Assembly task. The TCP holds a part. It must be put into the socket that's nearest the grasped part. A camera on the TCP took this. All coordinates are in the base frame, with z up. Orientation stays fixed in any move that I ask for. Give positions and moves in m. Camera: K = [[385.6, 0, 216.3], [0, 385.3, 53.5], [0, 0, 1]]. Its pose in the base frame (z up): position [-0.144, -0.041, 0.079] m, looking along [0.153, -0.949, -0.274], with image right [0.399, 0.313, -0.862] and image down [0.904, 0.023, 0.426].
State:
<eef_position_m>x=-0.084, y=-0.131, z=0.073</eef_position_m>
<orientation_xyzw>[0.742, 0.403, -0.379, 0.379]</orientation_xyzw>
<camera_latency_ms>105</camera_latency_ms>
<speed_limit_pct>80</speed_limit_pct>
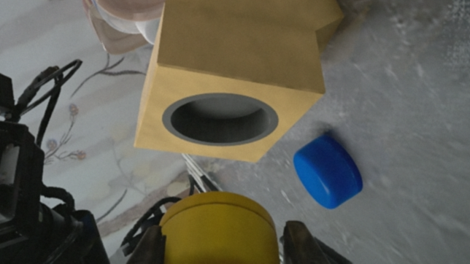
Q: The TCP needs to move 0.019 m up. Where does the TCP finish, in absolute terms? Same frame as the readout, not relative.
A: x=-0.084, y=-0.131, z=0.092
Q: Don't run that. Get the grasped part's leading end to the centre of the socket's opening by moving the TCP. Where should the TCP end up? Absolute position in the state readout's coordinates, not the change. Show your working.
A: Now at x=-0.084, y=-0.131, z=0.073
Move by x=-0.016, y=-0.028, z=-0.019
x: -0.084 - 0.016 = -0.100
y: -0.131 - 0.028 = -0.159
z: 0.073 - 0.019 = 0.054
Answer: x=-0.100, y=-0.159, z=0.054
